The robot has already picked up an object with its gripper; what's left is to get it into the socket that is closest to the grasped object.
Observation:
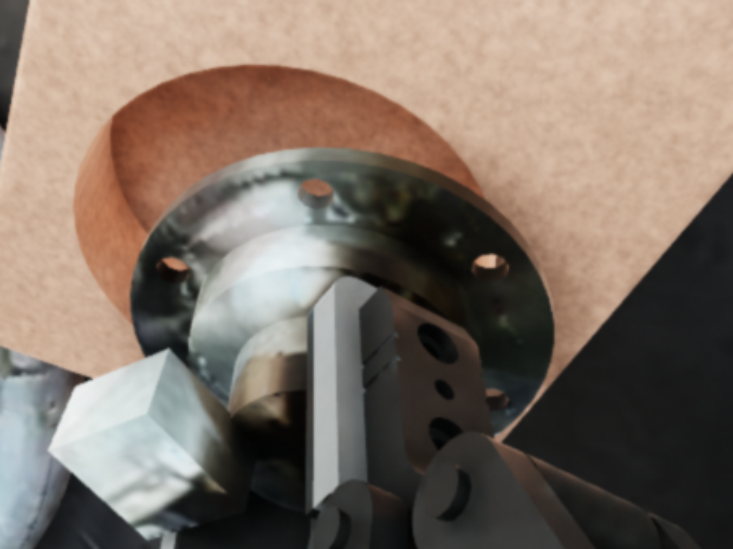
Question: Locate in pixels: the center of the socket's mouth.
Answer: [279, 251]
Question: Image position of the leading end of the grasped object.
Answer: [338, 319]
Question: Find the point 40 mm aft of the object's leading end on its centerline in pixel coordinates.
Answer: [306, 515]
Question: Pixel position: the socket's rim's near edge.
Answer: [312, 70]
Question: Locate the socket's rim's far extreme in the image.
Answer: [254, 386]
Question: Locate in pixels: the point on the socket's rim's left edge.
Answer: [73, 206]
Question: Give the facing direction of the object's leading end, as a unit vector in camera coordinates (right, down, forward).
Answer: [0.15, -0.63, 0.76]
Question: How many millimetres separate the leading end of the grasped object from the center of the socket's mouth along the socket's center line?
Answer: 10.3 mm
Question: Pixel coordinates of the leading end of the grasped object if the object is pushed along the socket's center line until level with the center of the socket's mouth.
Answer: [346, 278]
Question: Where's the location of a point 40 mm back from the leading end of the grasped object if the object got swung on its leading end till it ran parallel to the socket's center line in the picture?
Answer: [303, 521]
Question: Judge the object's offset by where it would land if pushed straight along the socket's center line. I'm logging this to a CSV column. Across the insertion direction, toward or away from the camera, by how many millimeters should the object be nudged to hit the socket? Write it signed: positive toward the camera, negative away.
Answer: 3.1
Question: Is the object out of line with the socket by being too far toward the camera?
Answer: No
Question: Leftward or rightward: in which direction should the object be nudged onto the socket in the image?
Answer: Leftward
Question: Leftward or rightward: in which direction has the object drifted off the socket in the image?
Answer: Rightward
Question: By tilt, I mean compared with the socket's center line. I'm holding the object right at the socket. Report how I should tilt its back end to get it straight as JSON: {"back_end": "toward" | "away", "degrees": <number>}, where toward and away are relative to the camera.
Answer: {"back_end": "away", "degrees": 2.1}
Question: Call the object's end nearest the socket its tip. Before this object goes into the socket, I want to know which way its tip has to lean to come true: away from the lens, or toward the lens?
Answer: Toward the lens
